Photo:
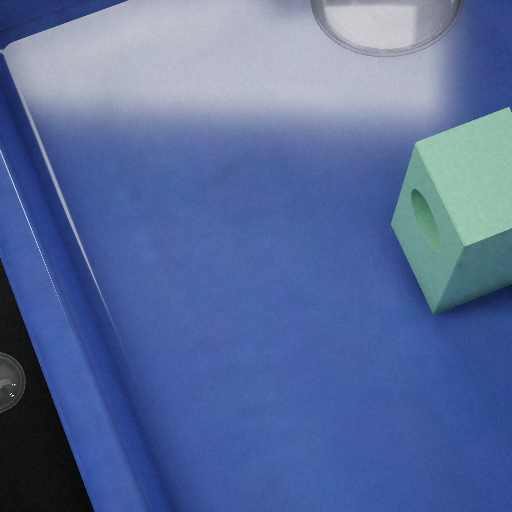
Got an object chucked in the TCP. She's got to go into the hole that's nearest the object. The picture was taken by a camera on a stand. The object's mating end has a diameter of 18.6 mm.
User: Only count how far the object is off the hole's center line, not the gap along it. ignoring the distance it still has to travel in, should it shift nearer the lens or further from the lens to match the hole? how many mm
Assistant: further from the lens, 12.2 mm

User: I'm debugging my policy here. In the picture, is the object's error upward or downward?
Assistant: Upward

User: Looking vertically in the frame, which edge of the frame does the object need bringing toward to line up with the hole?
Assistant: The bottom edge

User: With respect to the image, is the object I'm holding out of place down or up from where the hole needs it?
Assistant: up

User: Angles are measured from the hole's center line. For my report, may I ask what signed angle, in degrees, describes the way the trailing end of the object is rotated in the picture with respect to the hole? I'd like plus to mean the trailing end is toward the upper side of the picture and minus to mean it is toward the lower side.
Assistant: -3°

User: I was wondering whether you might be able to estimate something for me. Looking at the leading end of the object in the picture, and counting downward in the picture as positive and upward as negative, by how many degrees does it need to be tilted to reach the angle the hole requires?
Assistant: +3°

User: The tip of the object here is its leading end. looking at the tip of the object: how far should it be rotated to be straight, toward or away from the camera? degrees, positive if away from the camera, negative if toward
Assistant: +16°
